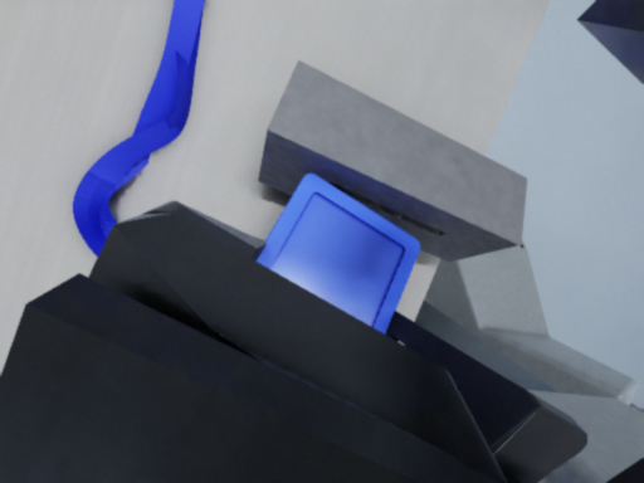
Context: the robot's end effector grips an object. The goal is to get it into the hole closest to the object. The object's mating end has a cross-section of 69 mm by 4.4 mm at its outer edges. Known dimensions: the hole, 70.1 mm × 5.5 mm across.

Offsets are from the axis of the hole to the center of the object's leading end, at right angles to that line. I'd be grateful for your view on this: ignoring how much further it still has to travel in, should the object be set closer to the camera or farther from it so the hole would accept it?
farther
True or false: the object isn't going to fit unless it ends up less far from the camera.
False
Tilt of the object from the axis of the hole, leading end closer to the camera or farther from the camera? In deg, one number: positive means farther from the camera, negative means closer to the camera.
1
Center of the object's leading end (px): x=366, y=208
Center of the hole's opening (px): x=387, y=210
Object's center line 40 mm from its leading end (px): x=331, y=279
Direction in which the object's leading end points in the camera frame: [0.44, -0.84, 0.30]
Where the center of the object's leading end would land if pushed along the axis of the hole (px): x=369, y=195
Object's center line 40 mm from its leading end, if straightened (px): x=344, y=284
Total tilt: 9 degrees
